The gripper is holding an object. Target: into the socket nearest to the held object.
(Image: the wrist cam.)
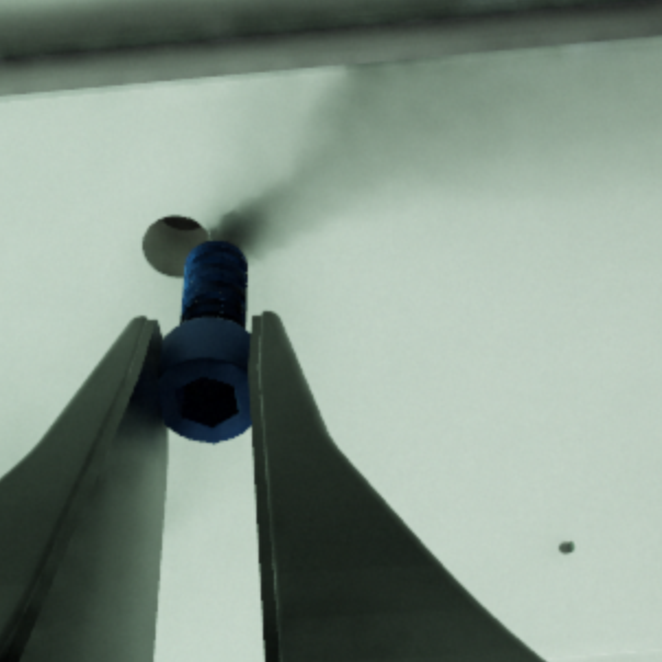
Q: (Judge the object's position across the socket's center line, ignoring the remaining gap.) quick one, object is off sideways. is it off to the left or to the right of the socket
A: to the right
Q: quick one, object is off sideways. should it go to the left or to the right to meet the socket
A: to the left
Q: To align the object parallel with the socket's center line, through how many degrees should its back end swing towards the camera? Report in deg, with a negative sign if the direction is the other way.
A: 5.0
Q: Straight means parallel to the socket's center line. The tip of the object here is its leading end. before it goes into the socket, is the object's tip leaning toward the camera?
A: yes
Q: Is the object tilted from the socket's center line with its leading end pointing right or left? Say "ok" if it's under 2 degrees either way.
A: ok
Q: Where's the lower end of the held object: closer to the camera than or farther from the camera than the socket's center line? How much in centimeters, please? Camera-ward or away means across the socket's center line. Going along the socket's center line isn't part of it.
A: 0.00 cm
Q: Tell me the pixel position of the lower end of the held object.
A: [216, 264]
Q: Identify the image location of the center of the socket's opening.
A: [177, 247]
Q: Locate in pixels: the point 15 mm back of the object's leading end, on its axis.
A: [211, 331]
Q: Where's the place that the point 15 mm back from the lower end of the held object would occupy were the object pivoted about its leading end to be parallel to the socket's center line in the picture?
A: [209, 322]
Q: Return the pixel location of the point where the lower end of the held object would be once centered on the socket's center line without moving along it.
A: [175, 258]
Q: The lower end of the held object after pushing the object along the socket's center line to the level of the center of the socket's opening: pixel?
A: [217, 253]
